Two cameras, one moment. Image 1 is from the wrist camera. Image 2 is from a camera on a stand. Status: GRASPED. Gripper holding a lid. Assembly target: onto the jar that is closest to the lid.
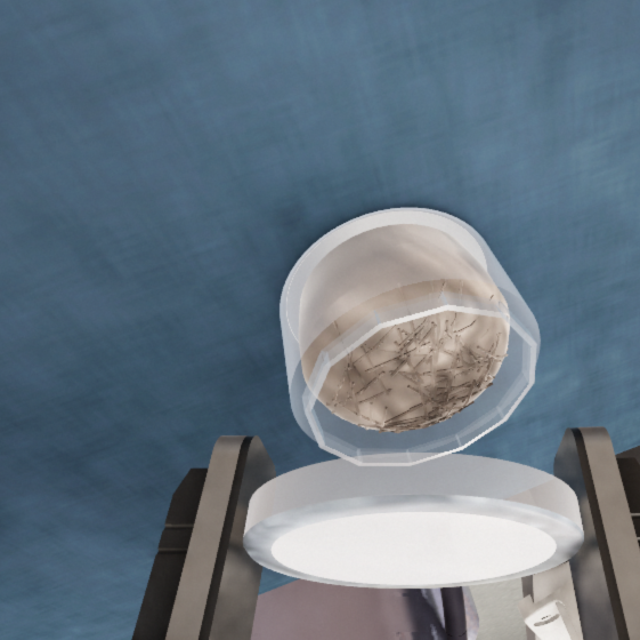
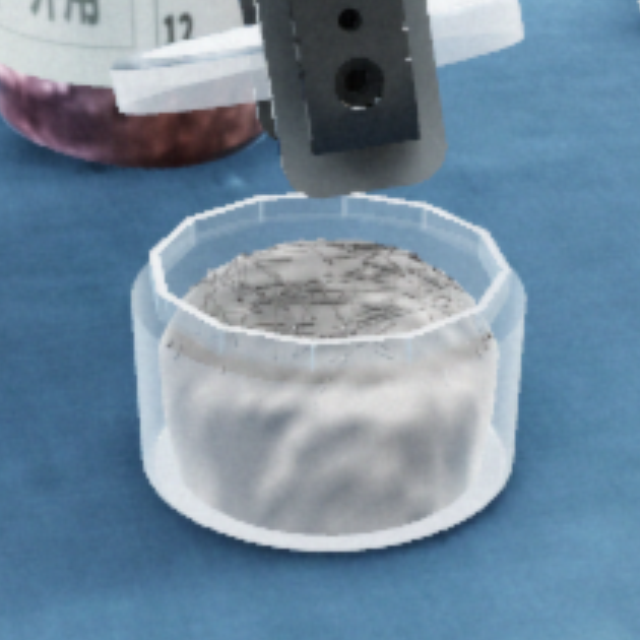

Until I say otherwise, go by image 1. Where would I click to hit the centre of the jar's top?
(427, 396)
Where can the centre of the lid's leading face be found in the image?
(414, 516)
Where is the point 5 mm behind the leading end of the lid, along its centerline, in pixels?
(414, 543)
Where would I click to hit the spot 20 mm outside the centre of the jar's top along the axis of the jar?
(454, 471)
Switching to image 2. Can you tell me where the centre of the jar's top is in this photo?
(329, 261)
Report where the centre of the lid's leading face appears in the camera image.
(321, 71)
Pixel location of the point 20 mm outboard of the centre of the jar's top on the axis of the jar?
(330, 138)
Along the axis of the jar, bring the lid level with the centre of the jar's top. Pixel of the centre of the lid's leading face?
(321, 233)
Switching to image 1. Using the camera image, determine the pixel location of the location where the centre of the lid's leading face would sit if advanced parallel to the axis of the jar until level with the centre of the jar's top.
(382, 408)
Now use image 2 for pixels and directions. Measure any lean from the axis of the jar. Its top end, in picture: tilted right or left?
left
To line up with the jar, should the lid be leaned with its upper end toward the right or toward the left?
Its upper end should be leaned toward the right.
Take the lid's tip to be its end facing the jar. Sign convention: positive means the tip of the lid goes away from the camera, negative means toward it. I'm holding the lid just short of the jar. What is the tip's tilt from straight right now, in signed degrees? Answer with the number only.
-15
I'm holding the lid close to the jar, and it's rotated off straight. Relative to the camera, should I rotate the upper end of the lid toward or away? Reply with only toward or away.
toward
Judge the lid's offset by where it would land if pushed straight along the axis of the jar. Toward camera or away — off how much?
10 mm away from the camera.
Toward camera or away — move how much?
10 mm toward the camera.
